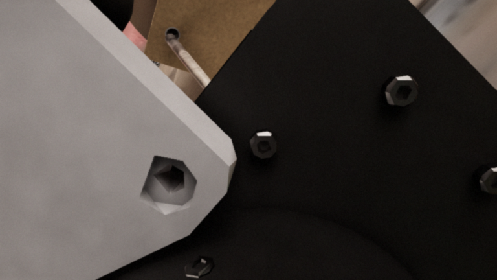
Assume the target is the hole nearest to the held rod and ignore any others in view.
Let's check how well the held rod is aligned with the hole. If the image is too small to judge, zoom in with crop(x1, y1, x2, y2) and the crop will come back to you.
crop(130, 0, 230, 100)
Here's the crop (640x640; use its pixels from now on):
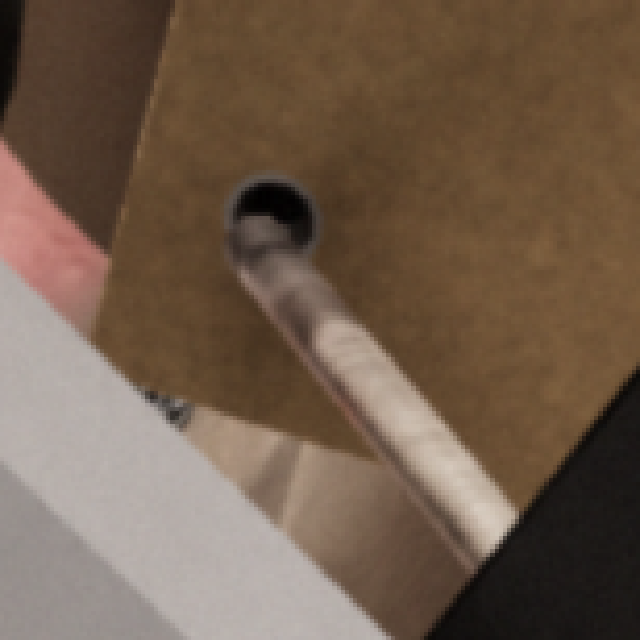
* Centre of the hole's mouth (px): (273, 221)
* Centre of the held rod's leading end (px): (254, 246)
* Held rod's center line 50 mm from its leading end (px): (471, 513)
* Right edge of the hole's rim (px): (313, 228)
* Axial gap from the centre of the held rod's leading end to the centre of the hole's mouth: 3 mm
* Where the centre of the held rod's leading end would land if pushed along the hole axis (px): (255, 236)
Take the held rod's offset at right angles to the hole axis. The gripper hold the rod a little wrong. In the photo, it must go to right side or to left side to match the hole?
Right side
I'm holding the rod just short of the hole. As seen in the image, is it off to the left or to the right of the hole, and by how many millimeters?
To the left, 2 mm
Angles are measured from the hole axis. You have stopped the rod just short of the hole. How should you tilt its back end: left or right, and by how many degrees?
Left, 25.3°
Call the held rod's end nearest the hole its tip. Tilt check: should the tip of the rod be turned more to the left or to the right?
right
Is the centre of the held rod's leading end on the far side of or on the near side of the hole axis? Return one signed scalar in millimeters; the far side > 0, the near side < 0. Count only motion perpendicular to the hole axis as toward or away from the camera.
2
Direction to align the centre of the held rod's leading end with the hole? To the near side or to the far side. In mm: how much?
Near side, 2 mm
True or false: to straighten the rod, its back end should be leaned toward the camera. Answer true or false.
true
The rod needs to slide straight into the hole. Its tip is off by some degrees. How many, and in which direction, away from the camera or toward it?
6.0 degrees, toward the camera.
